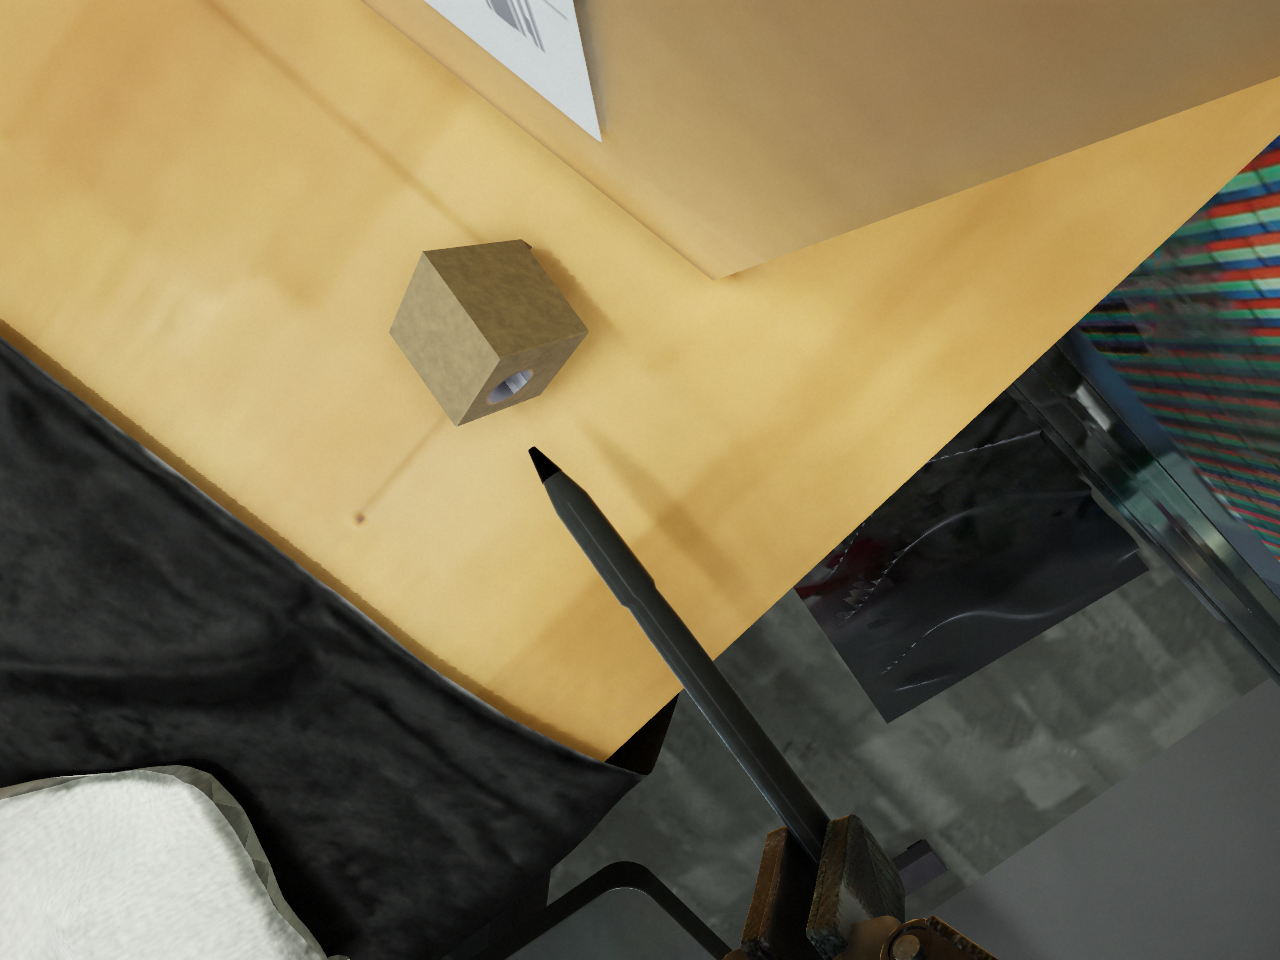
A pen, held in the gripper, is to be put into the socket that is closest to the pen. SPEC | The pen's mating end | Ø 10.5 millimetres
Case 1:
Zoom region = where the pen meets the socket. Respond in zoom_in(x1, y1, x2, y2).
zoom_in(420, 310, 720, 610)
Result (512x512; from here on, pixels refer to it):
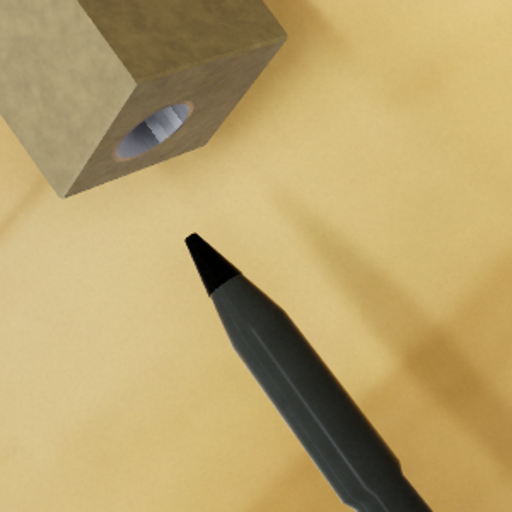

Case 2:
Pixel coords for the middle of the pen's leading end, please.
[189, 236]

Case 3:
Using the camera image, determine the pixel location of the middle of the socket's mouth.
[153, 131]

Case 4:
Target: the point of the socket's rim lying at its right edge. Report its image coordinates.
[189, 107]

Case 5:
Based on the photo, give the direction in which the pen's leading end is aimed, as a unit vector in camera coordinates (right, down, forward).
[-0.60, -0.80, 0.07]

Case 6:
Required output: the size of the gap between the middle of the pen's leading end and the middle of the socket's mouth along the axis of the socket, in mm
18.2 mm

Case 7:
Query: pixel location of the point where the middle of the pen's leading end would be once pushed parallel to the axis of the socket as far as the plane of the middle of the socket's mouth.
[124, 144]

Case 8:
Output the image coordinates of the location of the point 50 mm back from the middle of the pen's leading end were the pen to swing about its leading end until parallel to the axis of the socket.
[376, 497]

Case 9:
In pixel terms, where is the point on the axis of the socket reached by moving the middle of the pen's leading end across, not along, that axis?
[218, 221]

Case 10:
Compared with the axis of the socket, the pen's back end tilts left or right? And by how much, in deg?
Right, 1°

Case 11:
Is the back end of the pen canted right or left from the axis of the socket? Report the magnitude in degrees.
Right, 1°

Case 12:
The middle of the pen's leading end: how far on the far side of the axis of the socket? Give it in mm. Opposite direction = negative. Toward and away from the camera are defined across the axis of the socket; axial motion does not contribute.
-2.7

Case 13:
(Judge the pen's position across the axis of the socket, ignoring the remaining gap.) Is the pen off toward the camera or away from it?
toward
